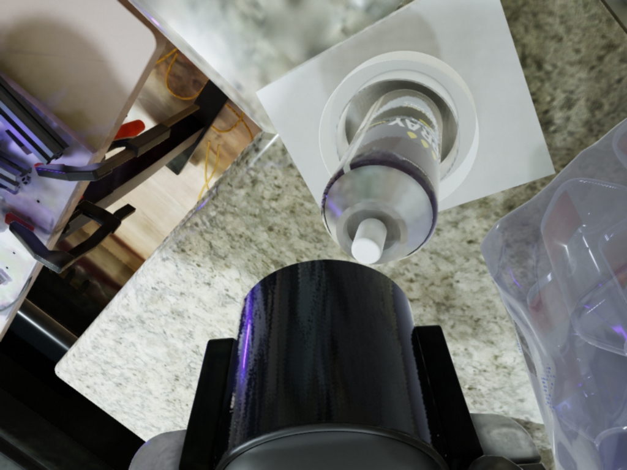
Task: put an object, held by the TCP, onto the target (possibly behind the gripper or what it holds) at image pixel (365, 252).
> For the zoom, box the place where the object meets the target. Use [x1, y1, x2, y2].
[180, 140, 510, 470]
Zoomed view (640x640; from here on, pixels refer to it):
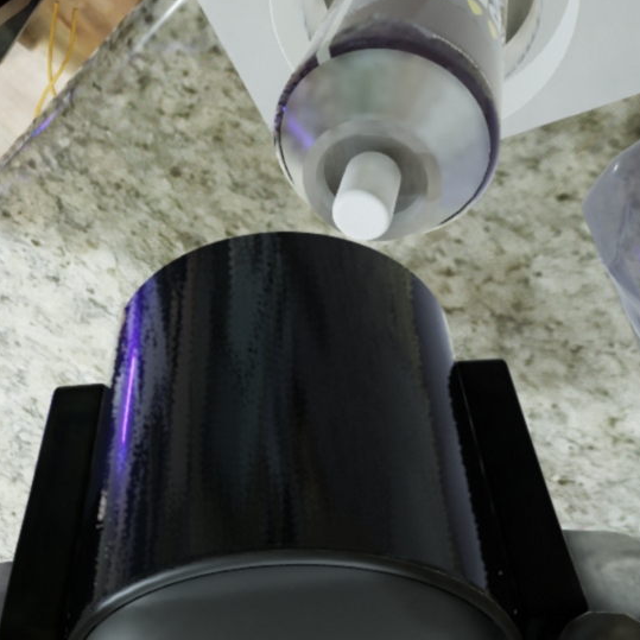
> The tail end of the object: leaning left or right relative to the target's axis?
Right
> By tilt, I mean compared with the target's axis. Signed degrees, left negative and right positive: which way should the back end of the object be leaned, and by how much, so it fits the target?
-15.7°
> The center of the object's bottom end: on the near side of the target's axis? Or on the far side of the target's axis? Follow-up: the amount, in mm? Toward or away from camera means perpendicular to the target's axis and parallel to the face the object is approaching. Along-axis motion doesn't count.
1.1 mm to the near side
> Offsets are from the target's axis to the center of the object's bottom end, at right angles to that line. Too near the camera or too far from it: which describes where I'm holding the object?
Too near the camera.
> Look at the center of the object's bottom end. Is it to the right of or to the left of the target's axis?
Left
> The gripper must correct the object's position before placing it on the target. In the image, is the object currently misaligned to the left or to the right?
To the left
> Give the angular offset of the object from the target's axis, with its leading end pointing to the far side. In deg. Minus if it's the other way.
-1.4
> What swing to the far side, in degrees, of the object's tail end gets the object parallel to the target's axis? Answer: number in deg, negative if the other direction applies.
-1.4
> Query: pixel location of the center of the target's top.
(360, 218)
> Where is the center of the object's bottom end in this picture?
(281, 361)
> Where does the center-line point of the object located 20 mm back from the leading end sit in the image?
(285, 471)
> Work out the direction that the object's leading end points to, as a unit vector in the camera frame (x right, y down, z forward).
[0.00, -0.59, 0.81]
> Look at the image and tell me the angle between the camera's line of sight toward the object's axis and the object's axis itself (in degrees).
47.6
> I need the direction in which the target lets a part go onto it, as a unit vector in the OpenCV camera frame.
[0.26, -0.50, 0.83]
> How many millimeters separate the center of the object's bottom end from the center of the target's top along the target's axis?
46.2 mm
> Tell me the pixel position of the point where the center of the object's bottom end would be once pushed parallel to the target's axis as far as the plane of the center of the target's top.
(336, 205)
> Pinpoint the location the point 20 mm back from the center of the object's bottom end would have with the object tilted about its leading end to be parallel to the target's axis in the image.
(247, 460)
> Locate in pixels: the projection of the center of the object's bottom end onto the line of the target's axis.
(313, 377)
